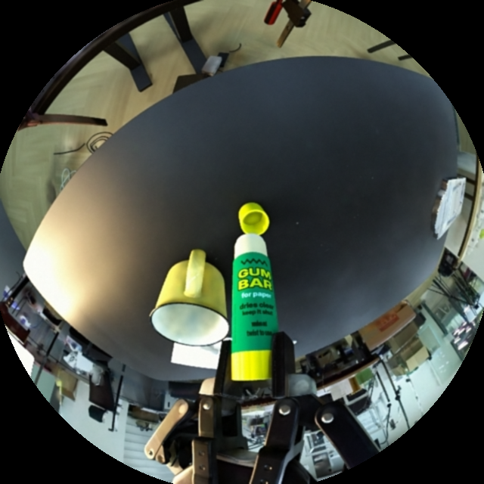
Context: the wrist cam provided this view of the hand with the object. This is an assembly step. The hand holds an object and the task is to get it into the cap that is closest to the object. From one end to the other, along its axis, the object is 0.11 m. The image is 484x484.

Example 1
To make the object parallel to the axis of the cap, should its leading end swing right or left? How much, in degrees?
Left, 10°
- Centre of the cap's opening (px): (255,223)
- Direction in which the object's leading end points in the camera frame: [-0.01, -0.71, 0.70]
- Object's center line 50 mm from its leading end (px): (253,293)

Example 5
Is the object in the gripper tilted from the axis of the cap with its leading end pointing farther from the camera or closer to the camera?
Closer

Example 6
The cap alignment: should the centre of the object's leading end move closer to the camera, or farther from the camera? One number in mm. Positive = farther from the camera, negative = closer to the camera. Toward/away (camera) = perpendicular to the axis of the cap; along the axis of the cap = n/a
-0.2

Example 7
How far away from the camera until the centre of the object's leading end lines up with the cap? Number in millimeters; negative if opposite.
-0.2
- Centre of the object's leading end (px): (250,243)
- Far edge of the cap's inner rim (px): (258,234)
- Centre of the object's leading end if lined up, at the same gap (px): (261,238)
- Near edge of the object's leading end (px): (245,233)
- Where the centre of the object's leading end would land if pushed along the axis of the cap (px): (245,226)
